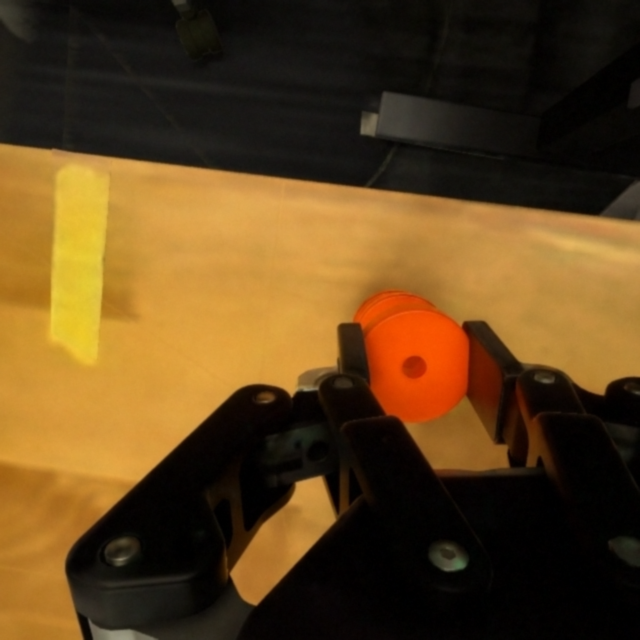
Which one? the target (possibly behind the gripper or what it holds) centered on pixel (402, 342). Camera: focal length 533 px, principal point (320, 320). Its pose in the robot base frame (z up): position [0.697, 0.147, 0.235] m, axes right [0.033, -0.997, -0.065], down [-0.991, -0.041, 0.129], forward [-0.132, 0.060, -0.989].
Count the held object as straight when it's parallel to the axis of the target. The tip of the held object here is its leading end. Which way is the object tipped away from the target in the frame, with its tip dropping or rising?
rising

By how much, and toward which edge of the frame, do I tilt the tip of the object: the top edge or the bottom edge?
6° toward the bottom edge

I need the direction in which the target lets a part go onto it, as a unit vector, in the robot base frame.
[0.00, 0.00, -1.00]

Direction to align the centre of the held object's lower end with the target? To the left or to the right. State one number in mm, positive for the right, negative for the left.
0

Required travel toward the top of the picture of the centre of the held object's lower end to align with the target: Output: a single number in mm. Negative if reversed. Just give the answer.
0

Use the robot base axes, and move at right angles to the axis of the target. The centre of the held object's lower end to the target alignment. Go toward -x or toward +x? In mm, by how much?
0 mm

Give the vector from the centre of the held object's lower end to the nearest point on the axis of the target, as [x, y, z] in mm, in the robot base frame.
[-0.4, -0.4, 0.0]

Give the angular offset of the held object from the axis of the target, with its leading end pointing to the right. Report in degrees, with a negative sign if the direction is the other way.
-4
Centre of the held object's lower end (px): (410, 357)
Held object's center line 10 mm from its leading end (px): (415, 367)
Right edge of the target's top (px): (451, 342)
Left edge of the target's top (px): (354, 341)
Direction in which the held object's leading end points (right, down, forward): [0.00, -0.24, 0.97]

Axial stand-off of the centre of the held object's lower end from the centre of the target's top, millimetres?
Unclear from nearly end-on: probably 27 to 48 mm. A look from the side would settle it.
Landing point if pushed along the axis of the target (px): (401, 341)
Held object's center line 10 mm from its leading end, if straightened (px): (413, 364)
